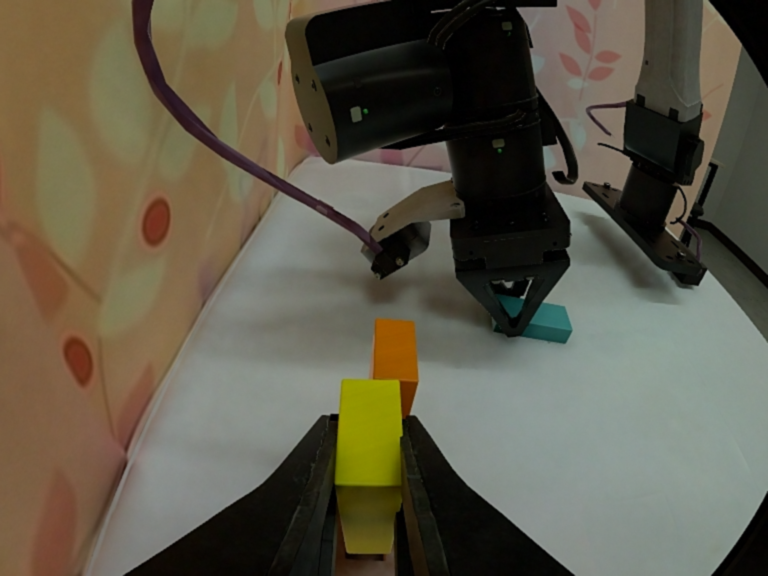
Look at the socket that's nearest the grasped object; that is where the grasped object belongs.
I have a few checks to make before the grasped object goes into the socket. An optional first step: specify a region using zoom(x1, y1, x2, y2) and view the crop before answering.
zoom(250, 336, 490, 576)
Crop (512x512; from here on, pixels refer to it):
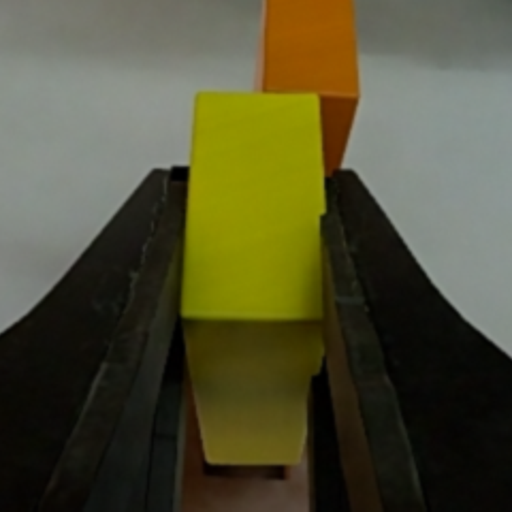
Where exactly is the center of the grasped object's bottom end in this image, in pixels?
[253, 383]
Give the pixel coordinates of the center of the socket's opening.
[249, 403]
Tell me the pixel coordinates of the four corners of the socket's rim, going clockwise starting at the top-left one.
[212, 329], [292, 334], [290, 480], [202, 475]
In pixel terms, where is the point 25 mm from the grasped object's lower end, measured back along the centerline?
[254, 324]
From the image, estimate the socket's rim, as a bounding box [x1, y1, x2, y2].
[202, 329, 292, 480]
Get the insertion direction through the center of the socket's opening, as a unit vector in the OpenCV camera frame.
[-0.10, 0.79, 0.60]
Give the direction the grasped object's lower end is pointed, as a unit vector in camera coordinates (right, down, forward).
[-0.04, 0.81, 0.59]
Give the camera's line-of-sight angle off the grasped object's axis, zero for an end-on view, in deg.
20
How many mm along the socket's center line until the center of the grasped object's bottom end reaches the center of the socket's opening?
19.4 mm
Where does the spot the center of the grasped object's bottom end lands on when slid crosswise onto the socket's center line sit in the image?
[257, 369]
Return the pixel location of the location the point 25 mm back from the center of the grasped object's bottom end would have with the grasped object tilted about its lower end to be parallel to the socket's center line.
[265, 327]
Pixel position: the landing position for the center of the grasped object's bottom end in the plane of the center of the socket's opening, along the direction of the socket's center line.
[246, 415]
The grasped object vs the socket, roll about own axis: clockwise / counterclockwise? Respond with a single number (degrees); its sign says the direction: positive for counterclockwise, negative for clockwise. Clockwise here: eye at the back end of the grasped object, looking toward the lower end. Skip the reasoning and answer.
2
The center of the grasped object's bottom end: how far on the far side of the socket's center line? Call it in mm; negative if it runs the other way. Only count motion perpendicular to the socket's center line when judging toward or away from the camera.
-2.6
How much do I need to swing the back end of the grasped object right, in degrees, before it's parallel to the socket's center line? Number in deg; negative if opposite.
4
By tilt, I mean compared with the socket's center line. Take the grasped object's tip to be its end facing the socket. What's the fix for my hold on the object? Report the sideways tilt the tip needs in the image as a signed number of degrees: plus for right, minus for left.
-4°
